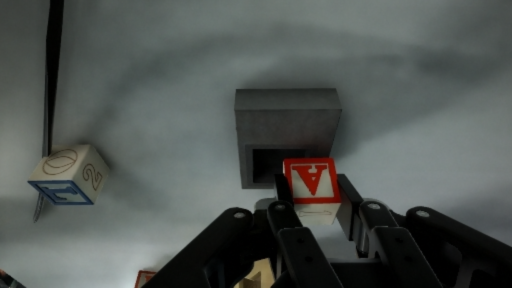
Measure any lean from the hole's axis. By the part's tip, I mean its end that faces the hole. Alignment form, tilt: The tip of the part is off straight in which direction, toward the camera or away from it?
The tip is off straight by 5° toward the camera.

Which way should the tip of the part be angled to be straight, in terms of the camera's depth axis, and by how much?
Away from the camera, 5°

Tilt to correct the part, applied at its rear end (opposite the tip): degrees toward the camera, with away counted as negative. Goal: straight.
5°

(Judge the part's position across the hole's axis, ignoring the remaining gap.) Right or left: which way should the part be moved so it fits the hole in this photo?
left

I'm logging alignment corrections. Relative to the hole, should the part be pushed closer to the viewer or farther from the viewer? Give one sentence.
It should be pushed closer to the viewer.

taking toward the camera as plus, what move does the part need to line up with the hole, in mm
+4.4 mm

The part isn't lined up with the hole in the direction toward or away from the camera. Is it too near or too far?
Too far
